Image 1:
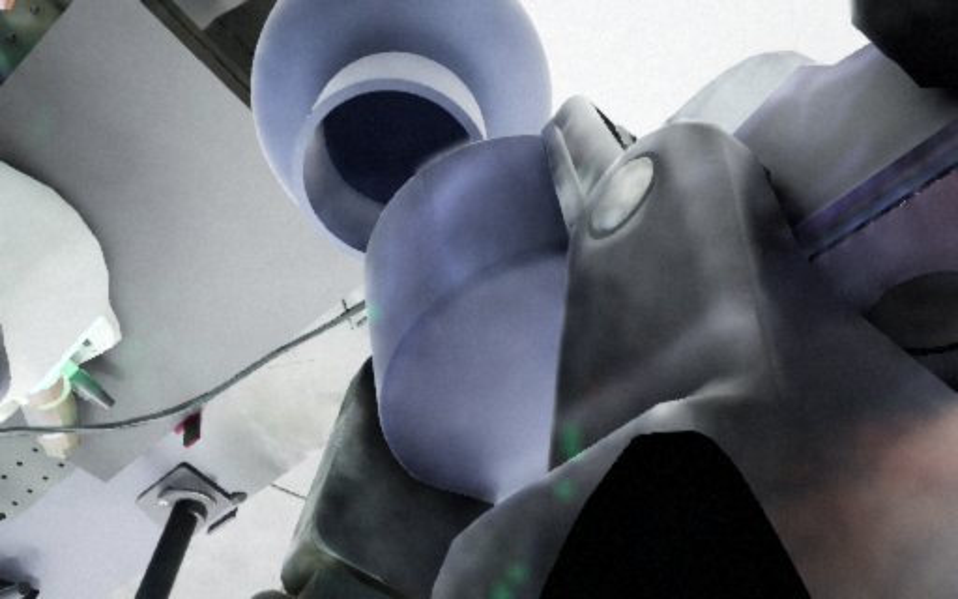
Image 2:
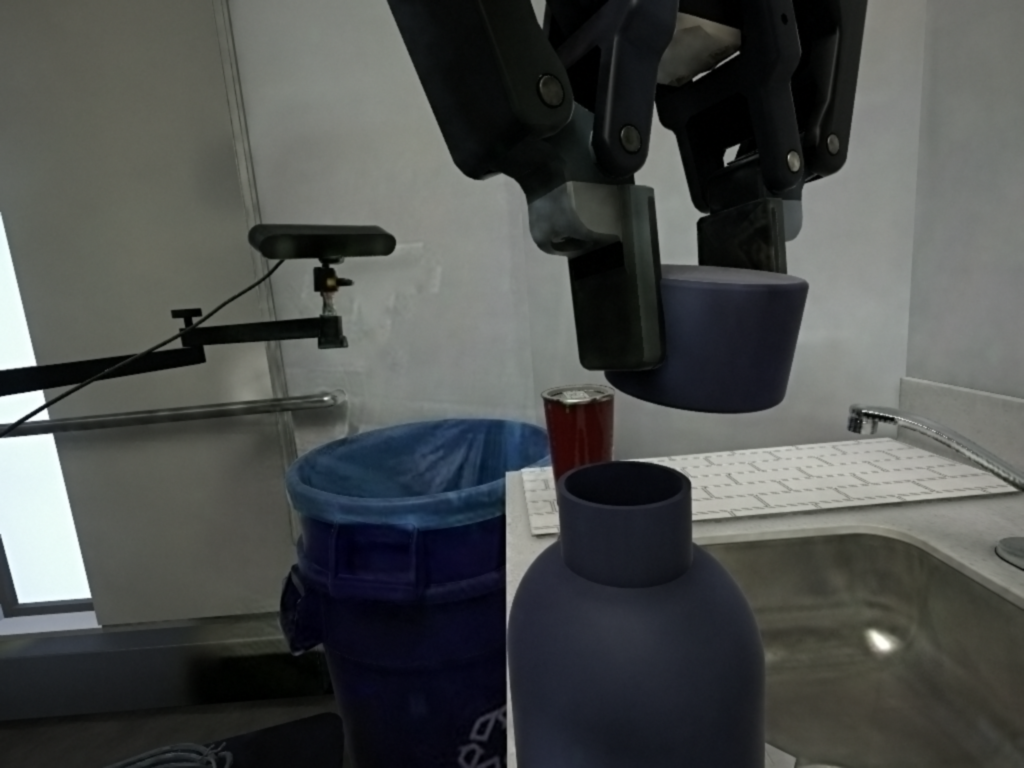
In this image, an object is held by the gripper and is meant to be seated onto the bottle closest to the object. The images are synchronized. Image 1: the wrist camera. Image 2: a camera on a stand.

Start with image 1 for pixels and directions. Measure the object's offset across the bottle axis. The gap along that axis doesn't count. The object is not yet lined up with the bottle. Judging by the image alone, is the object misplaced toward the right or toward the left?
Toward the right

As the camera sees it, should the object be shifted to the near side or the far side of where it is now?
the near side

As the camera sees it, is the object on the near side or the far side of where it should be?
the far side

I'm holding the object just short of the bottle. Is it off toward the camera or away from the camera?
It's off away from the camera.

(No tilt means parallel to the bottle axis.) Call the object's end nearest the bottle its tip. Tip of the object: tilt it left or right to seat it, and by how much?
Right by 9°

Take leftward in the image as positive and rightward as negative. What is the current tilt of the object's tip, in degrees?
9°

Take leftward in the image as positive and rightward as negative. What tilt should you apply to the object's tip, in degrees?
-9°

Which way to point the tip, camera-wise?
Away from the camera.

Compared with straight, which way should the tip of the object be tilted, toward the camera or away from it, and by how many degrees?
Away from the camera, 6°

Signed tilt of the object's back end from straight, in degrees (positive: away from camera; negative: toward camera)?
+6°
